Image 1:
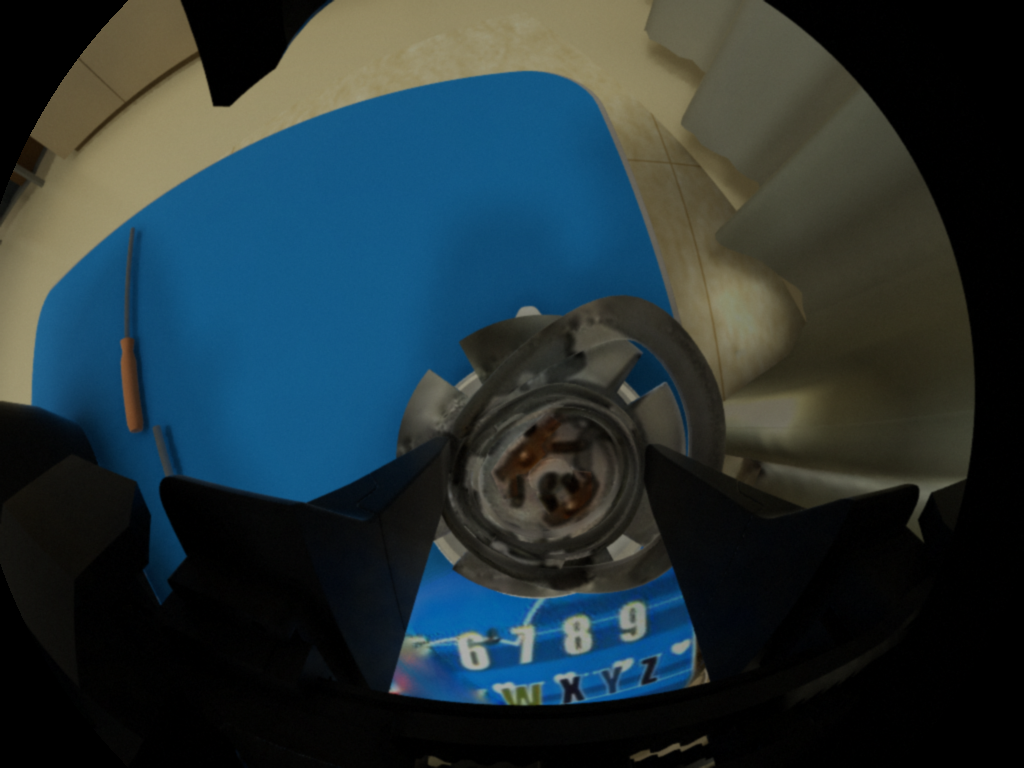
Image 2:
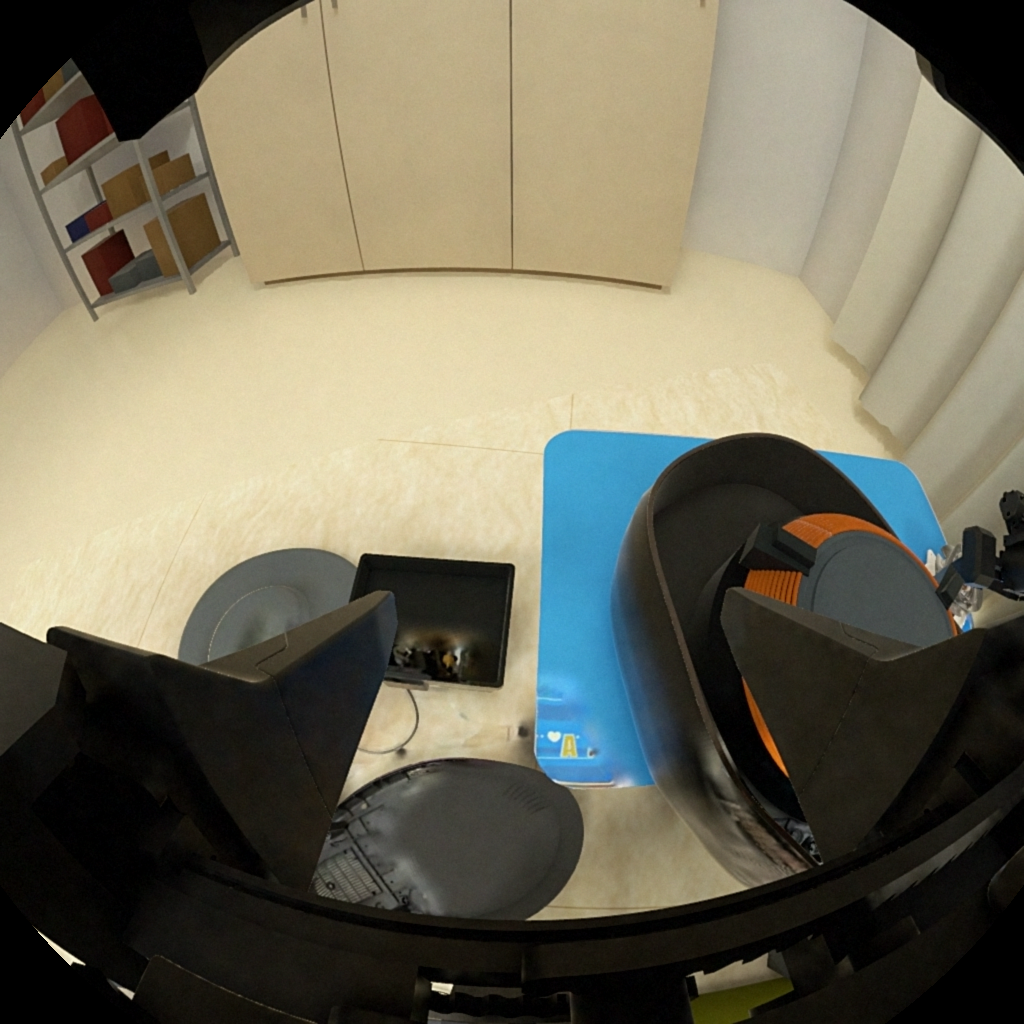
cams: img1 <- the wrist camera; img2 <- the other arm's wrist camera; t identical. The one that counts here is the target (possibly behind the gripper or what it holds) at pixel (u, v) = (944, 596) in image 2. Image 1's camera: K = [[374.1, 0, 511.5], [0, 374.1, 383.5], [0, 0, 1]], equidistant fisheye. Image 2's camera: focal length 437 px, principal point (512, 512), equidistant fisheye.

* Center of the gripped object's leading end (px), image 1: (545, 467)
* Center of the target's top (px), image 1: (544, 481)
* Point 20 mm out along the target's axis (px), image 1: (549, 489)
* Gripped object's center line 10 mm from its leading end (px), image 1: (548, 475)
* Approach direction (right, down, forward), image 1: [0.00, 0.11, 0.99]
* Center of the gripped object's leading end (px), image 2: (956, 580)
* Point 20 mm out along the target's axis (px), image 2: (954, 589)
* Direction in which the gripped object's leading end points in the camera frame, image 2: [0.03, 0.45, 0.89]
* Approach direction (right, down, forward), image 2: [0.00, 0.56, 0.83]
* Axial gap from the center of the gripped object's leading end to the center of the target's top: 27.8 mm
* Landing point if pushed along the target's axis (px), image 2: (942, 590)
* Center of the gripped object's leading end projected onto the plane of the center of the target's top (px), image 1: (539, 459)

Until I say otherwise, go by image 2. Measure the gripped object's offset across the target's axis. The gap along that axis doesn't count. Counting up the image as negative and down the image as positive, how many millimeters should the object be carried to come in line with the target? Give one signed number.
+9.0 mm

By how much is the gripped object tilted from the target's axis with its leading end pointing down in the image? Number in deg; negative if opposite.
-7

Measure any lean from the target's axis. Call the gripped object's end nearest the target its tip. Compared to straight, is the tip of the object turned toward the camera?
No

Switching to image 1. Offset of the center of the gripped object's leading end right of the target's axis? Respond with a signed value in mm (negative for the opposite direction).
-2.0

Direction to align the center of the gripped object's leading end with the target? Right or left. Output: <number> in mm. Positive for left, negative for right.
-2.0
